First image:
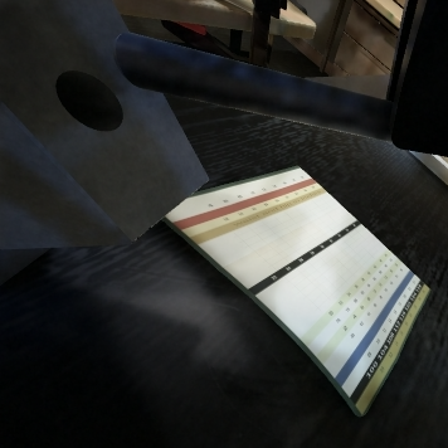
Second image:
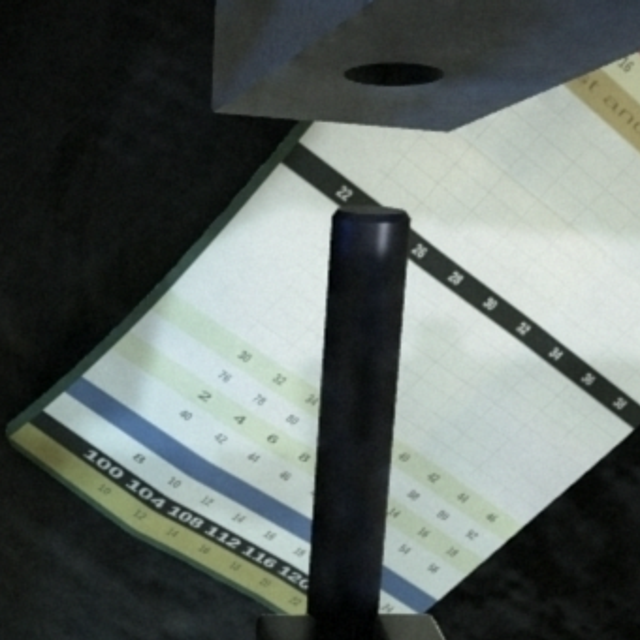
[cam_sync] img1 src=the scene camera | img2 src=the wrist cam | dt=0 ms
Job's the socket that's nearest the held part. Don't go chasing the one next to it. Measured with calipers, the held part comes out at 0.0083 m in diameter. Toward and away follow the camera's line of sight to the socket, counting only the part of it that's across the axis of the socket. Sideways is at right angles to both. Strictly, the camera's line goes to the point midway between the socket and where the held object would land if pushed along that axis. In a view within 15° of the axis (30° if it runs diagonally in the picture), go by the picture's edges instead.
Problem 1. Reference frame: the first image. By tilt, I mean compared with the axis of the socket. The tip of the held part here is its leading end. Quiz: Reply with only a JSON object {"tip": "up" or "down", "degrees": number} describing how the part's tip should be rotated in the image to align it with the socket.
{"tip": "down", "degrees": 14}
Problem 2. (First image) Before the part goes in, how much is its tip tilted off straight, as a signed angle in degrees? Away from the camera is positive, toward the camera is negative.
-6°
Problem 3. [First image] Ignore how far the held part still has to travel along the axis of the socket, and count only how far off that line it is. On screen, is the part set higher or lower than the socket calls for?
higher
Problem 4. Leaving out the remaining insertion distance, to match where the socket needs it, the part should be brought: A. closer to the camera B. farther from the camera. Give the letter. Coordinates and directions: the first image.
B
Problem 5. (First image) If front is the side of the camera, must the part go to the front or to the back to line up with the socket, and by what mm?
To the back, 6 mm.
